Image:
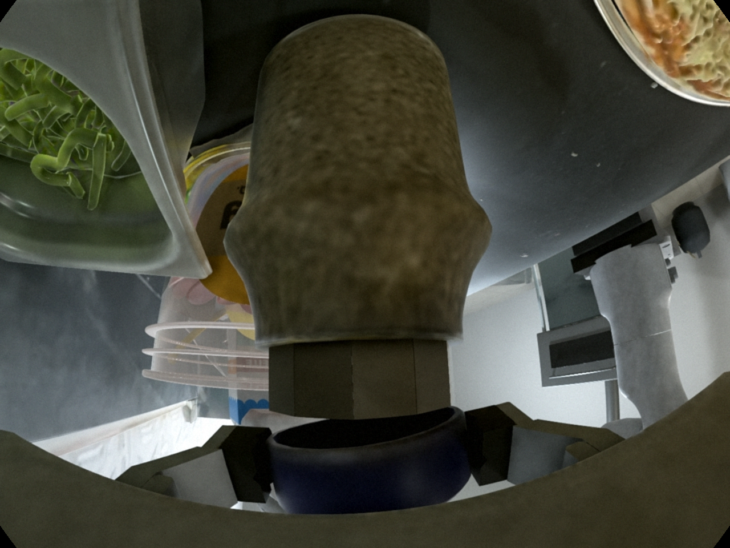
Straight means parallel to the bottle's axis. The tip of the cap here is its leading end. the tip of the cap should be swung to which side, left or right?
right
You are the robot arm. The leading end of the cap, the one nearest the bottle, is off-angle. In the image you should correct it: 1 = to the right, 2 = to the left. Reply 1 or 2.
1
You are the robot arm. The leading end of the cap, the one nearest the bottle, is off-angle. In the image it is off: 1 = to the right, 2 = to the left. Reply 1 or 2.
2
